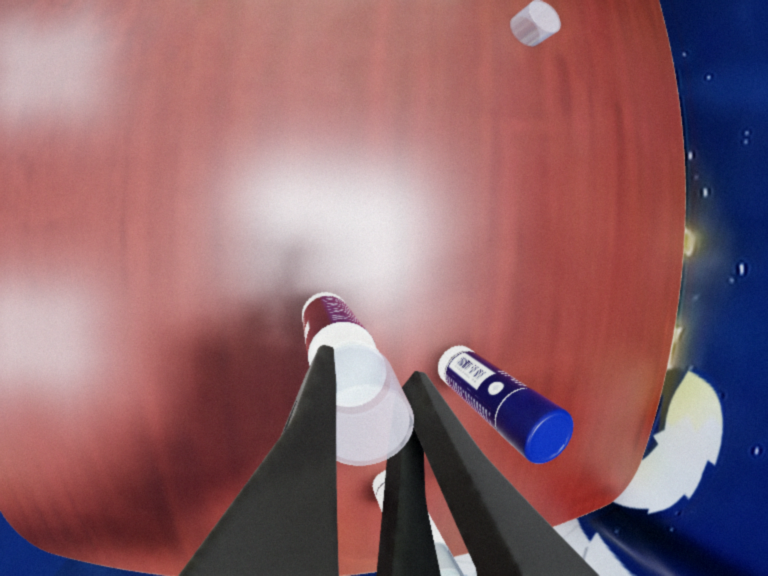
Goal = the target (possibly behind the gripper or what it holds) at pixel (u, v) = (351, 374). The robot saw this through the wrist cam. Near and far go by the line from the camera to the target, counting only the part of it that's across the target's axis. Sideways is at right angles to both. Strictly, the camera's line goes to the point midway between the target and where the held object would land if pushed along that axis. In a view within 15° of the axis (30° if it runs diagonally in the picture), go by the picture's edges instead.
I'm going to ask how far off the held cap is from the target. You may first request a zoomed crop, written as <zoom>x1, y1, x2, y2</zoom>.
<zoom>270, 320, 430, 480</zoom>
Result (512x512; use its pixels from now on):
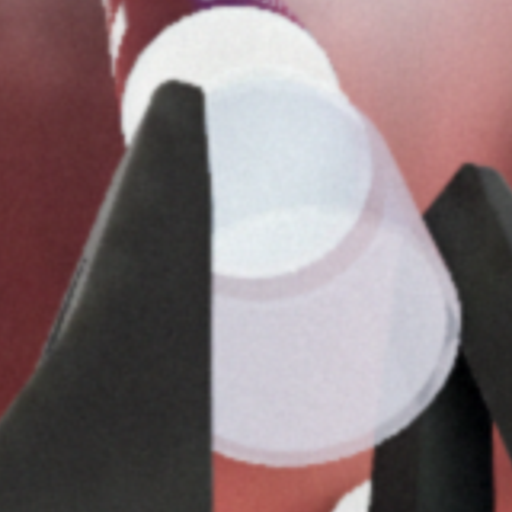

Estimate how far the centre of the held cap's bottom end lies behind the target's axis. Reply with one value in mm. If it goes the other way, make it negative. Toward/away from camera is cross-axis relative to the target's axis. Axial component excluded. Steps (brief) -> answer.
Leading end at (267, 200), target at (260, 175)
Gap along the axis ≈ 2.3 mm
Pushed straight on, it lands at (263, 191)
Its miss has a component of 15.4 px away from the viewer
Scale that way ≈ 9.49 px/mm
Offset = 15.4 / 9.49 = 1.6 mm
=> 1.6

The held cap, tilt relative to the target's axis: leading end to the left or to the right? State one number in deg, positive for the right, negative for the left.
5

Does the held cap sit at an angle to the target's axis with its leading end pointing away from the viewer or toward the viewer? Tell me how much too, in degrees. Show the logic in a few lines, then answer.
If it were straight, the held cap would be seen about 24° from end-on
It's seen about 29° from end-on
Its tail end leans 29 - 24 = 5° away from the viewer, so its leading end points toward the viewer
=> toward, 5 degrees

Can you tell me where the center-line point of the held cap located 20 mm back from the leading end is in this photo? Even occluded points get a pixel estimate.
(296, 316)
